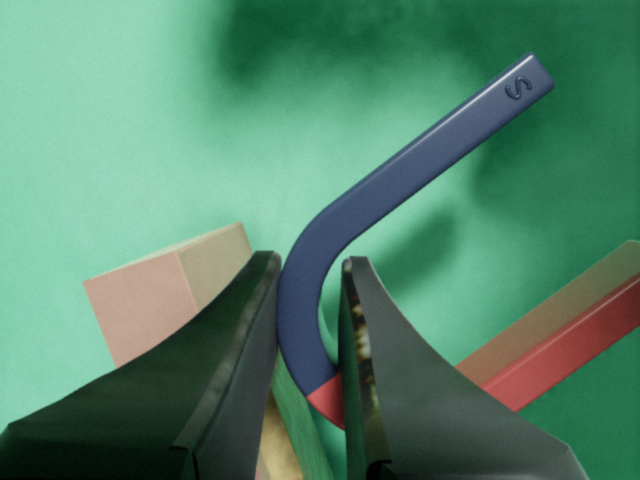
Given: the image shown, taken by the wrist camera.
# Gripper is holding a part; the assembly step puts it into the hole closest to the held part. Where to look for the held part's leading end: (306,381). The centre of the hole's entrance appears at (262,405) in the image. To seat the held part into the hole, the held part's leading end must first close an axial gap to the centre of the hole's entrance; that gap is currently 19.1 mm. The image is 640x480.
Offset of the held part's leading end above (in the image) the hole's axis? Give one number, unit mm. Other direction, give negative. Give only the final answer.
2.8
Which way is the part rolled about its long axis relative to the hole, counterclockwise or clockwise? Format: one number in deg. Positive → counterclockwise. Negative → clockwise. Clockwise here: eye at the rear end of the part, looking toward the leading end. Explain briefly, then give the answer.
Across its leading end, its midline runs from (281,349) to (330,413)
Matched to the hole, that would run from (281,350) to (330,412)
So it's rolled about 2° clockwise
Answer: -2
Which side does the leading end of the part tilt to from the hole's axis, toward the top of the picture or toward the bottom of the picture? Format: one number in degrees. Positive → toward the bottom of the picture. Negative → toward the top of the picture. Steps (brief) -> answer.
Leading end at (306,381)
50 mm back along its center line: (484,250)
If it were straight, that would be at (523,319)
The difference has a component of 77.5 px toward the top of the picture
At about 4.64 px/mm, that's 77.5 / 4.64 = 16.7 mm
Its rear end leans asin(16.7 / 50) = 20° that way, so its leading end points toward the bottom of the picture
Answer: 20
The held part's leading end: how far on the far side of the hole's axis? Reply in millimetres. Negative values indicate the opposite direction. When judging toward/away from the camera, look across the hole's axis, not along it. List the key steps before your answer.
Leading end at (306,381), hole at (262,405)
Gap along the axis ≈ 19.1 mm
Pushed straight in, it lands at (229,403)
Its miss has a component of 31.4 px to the near side
Scale that way ≈ 1.42 px/mm
Offset = 31.4 / 1.42 = 22.1 mm
Answer: -22.1
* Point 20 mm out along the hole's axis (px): (331,386)
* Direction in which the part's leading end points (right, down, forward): [-0.79, 0.60, 0.07]
